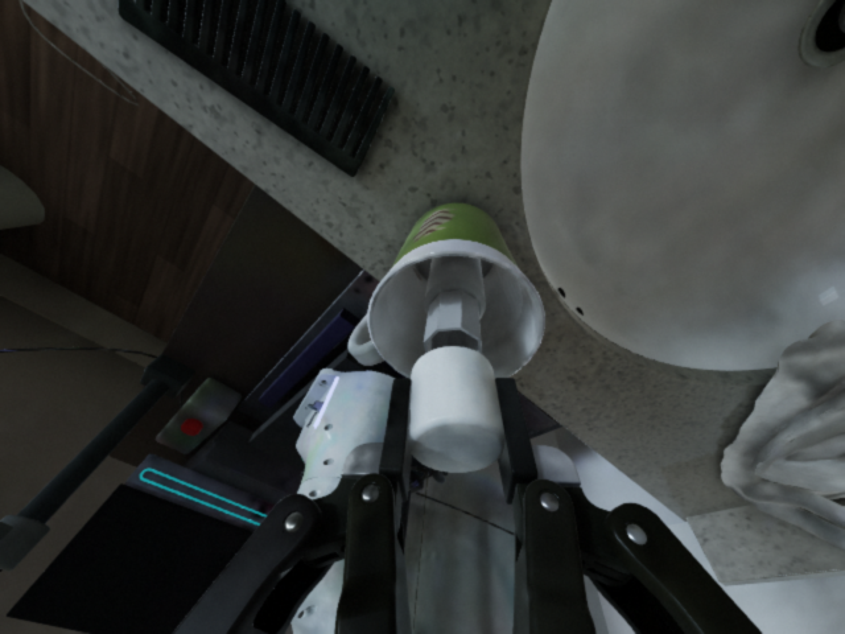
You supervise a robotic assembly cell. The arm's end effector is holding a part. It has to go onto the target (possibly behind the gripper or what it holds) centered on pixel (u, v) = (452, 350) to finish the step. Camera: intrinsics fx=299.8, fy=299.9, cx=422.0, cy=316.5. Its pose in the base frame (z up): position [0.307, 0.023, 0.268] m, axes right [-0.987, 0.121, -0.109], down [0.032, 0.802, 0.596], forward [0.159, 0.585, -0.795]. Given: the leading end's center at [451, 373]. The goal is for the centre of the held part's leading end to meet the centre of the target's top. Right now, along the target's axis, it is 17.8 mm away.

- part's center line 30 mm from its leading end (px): [455, 438]
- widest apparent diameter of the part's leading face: 80 px
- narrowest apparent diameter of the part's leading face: 55 px
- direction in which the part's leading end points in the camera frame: [0.04, -0.59, 0.80]
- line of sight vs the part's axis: 47°
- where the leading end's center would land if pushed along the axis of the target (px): [453, 345]
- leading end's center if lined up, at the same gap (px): [451, 378]
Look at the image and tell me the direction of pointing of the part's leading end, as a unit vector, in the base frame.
[0.07, 0.00, -1.00]
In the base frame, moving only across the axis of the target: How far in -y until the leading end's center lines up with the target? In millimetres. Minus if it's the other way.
-3
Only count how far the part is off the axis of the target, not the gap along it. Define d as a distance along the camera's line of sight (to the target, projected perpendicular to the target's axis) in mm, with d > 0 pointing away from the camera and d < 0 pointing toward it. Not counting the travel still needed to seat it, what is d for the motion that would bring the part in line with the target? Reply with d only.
3
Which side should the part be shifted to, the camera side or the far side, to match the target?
The far side, 3 mm.
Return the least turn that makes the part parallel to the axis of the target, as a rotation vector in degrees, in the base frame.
[0, 4, 0]
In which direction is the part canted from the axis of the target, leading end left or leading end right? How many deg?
left, 4°
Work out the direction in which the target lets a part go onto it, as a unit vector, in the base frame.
[0.00, 0.00, -1.00]
